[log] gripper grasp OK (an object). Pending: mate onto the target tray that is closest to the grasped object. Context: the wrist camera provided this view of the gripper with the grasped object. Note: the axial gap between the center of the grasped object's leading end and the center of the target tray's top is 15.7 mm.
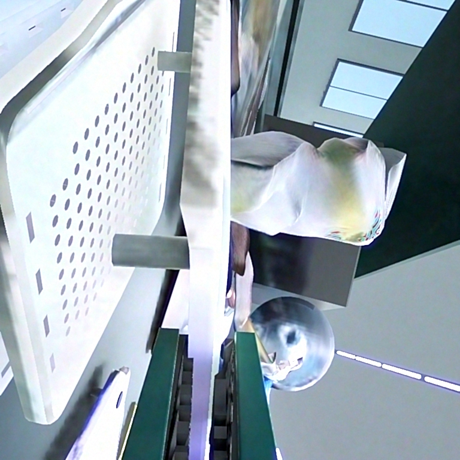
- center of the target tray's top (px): (120, 185)
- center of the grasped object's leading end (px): (147, 245)
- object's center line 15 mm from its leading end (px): (197, 248)
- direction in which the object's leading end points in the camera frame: [-1.00, -0.05, -0.05]
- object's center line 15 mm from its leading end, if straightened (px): (195, 258)
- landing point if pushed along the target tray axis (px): (99, 232)
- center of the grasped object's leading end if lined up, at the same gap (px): (166, 197)

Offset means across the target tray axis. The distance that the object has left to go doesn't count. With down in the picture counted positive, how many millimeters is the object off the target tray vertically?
16.2 mm

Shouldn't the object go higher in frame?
Yes

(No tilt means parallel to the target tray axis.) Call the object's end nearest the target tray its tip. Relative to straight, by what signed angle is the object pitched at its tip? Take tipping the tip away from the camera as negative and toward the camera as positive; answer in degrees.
+6°

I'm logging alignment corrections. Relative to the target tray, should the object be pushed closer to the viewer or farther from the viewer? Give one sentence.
It should be pushed farther from the viewer.

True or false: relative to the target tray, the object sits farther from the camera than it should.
False
